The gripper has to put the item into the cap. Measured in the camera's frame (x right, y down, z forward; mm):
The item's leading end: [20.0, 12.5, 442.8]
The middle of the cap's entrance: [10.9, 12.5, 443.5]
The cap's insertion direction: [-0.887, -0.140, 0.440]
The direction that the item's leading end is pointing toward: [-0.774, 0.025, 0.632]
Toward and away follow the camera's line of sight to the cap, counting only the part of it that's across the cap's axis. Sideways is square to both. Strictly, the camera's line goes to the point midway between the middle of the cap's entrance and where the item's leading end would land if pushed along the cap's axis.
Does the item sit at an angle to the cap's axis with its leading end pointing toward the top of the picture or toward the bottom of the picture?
Down
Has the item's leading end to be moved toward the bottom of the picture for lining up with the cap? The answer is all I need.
Yes
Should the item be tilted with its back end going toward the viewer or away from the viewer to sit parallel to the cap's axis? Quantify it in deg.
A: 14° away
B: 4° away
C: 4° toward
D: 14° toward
A
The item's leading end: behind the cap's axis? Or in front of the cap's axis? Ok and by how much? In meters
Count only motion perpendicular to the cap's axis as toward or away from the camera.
0.0033 m behind
